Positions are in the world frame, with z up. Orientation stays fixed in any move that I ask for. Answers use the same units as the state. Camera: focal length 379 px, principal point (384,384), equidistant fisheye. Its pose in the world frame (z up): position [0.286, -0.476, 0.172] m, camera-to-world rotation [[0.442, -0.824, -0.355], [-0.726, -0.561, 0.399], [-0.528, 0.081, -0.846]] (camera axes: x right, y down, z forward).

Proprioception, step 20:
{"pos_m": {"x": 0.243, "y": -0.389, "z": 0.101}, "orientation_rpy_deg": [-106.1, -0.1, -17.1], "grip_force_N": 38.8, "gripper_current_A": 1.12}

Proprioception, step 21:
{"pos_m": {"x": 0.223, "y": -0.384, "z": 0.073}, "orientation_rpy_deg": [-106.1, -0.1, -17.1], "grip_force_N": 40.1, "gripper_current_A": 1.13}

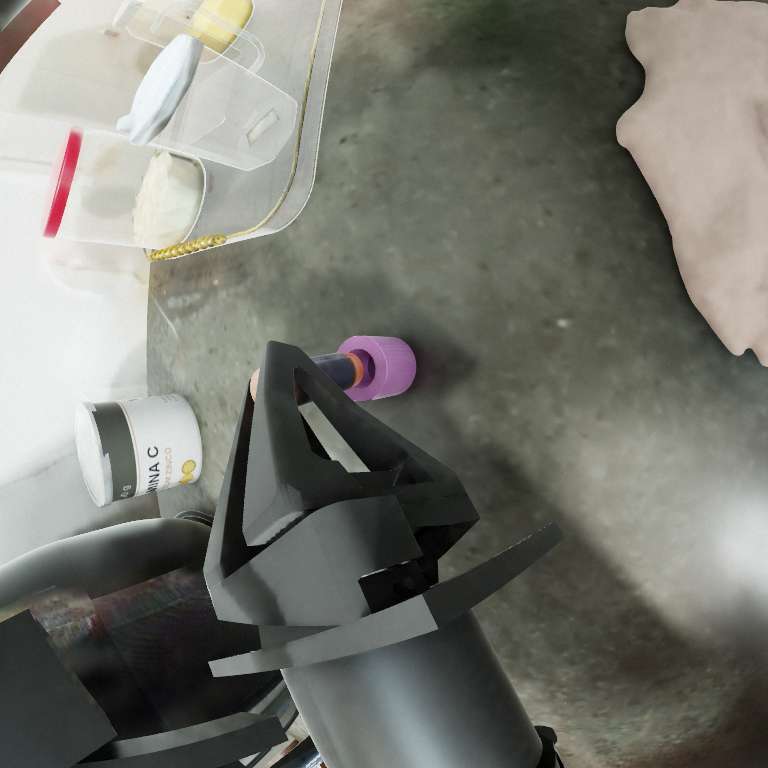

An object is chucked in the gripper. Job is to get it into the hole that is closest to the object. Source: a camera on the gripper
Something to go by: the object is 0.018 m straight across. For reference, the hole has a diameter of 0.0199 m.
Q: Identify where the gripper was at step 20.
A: {"x": 0.243, "y": -0.389, "z": 0.101}
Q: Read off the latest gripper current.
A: 1.13 A
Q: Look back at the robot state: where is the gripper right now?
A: {"x": 0.223, "y": -0.384, "z": 0.073}
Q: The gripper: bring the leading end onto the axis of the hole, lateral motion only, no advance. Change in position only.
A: {"x": 0.000, "y": 0.000, "z": 0.000}
